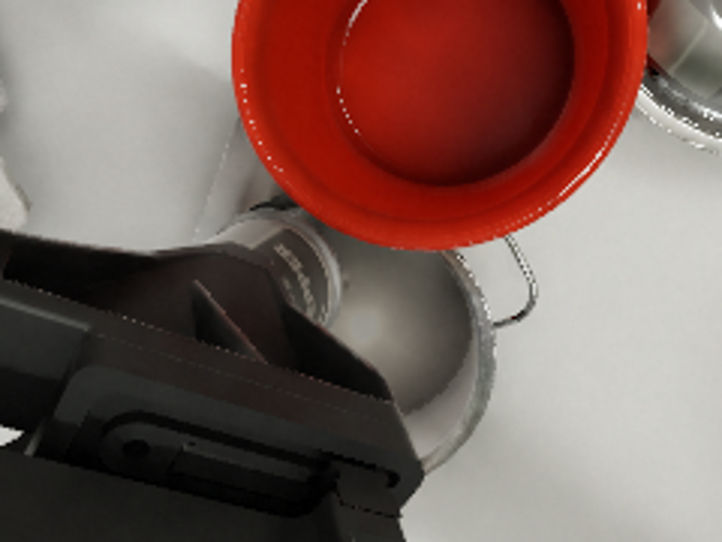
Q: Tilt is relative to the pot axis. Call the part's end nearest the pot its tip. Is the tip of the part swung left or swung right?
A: It's swung right.

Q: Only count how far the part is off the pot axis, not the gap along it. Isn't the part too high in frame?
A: Yes

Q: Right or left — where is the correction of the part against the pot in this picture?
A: Right

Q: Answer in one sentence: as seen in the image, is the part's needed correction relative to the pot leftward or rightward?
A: Its needed correction is rightward.

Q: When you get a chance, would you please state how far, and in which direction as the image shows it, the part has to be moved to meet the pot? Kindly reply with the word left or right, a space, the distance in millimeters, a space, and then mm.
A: right 17.0 mm
